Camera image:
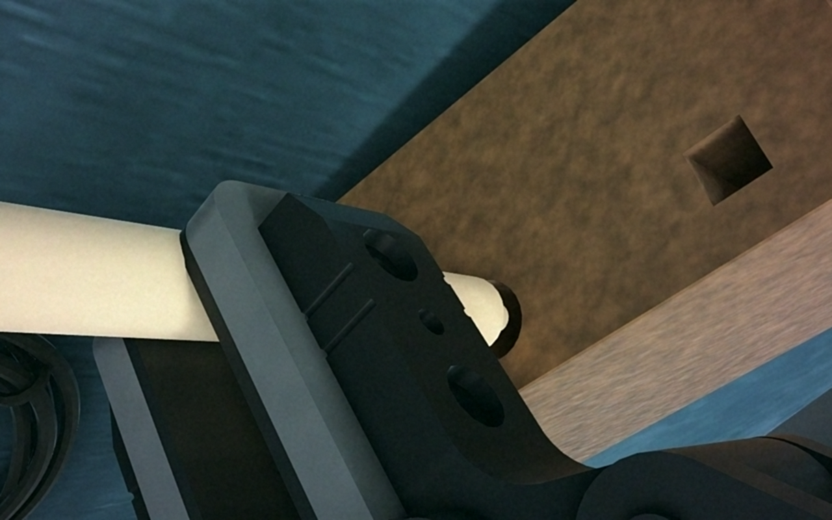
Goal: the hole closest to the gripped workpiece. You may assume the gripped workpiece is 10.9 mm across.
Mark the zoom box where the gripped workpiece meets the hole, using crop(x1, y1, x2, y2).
crop(420, 220, 610, 410)
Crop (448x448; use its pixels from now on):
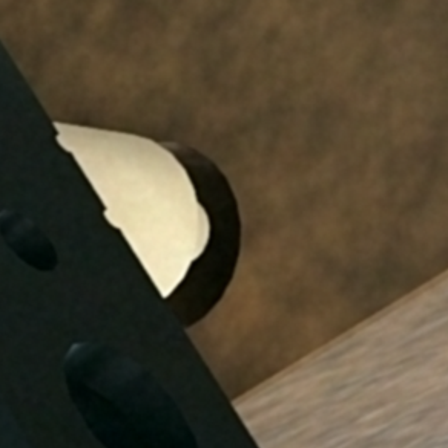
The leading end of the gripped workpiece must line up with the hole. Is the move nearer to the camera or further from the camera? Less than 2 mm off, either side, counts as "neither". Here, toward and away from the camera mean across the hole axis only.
Further
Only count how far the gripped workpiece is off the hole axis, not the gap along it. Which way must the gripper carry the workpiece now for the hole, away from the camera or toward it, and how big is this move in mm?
Away from the camera, 2.9 mm.
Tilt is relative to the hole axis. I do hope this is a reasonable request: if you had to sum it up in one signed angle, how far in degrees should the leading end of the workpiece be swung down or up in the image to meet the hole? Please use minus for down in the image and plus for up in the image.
-3°
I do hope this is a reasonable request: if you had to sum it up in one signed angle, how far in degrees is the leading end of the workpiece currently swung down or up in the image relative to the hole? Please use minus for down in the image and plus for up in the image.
+3°
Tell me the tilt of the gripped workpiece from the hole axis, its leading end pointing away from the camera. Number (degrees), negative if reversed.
0
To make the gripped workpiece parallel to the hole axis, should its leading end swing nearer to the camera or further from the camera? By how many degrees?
0°
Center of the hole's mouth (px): [157, 238]
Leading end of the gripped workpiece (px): [184, 230]
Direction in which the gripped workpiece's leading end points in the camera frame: [0.62, 0.11, 0.78]
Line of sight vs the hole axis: 35°
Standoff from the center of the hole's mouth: 1.4 mm
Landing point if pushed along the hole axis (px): [196, 232]
